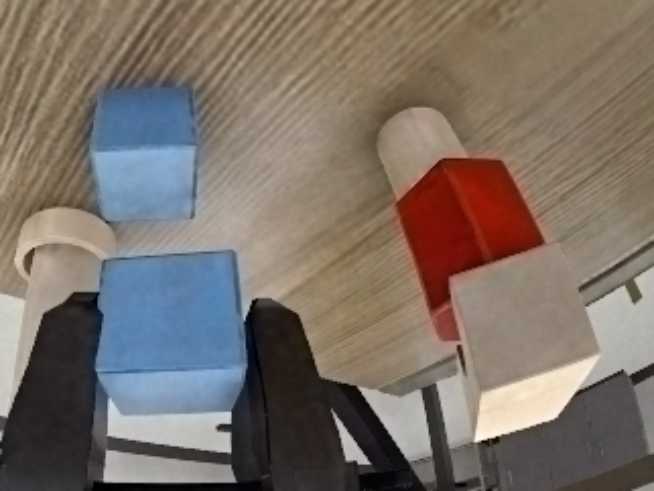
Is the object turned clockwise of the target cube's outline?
No.

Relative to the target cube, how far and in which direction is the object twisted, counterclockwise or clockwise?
It's twisted 5° counterclockwise.

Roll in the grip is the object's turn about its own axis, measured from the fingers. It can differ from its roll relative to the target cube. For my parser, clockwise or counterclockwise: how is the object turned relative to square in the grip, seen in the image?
counterclockwise

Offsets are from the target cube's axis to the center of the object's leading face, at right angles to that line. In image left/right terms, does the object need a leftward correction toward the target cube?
Yes
